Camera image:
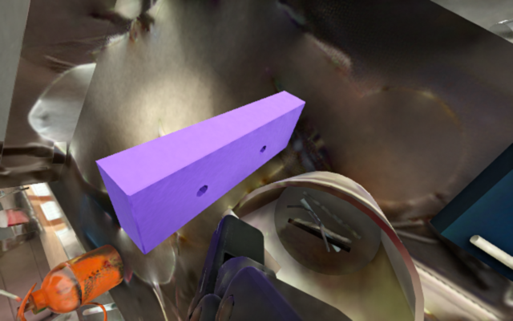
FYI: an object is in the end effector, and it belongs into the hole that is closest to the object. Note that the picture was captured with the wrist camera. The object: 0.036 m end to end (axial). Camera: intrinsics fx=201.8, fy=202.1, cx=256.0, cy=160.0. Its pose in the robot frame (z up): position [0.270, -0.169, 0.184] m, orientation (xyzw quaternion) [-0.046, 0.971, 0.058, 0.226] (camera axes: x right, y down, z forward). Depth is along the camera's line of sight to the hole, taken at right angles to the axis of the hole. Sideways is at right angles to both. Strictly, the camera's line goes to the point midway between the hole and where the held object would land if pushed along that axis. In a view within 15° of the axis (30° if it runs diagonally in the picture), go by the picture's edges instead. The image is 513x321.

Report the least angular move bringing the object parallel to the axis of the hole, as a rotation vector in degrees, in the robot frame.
[0, 0, 8]

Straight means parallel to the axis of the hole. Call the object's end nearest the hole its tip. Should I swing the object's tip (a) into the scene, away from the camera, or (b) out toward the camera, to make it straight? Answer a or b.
a

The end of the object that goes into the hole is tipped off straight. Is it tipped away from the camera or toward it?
toward

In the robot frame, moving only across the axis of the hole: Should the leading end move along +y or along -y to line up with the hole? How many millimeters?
-y, 1 mm

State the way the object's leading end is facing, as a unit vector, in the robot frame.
[0.82, -0.58, -0.01]

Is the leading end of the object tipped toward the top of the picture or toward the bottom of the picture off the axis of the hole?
Up

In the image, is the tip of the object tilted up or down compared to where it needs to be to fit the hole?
up

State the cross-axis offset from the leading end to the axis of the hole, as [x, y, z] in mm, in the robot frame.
[-0.6, -1.2, 1.3]
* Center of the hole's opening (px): (202, 191)
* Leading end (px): (225, 212)
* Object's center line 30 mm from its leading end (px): (267, 260)
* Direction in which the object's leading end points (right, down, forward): [-0.69, -0.67, 0.29]
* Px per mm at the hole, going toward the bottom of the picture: 2.0
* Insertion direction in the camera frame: [-0.77, -0.55, 0.33]
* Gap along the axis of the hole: 17 mm
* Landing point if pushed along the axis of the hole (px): (202, 192)
